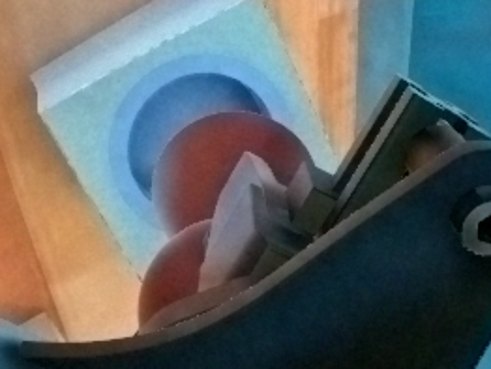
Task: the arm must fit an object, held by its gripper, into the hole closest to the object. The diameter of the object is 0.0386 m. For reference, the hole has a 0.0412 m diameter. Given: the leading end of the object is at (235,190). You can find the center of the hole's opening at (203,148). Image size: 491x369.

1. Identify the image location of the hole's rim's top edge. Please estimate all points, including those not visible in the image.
(202,72)

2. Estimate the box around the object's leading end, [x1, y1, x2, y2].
[152, 109, 318, 265]

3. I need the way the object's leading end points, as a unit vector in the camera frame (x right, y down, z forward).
[0.00, -0.40, 0.91]

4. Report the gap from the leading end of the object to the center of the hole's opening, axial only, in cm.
3.47

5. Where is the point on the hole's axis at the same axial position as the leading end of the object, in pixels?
(234,183)

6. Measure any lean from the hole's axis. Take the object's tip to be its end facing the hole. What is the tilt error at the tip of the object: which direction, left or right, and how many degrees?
Right, 15.0°

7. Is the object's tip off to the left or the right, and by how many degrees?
The right, 15.0°

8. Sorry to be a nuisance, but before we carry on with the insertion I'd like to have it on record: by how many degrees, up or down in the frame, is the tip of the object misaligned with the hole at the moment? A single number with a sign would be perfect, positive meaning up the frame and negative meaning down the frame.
+3.8°

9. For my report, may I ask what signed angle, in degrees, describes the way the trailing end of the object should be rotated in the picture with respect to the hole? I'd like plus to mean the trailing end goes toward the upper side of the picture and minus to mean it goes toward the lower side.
+3.8°

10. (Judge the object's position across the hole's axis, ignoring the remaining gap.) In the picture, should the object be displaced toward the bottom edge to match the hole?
No

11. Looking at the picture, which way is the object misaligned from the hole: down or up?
Down
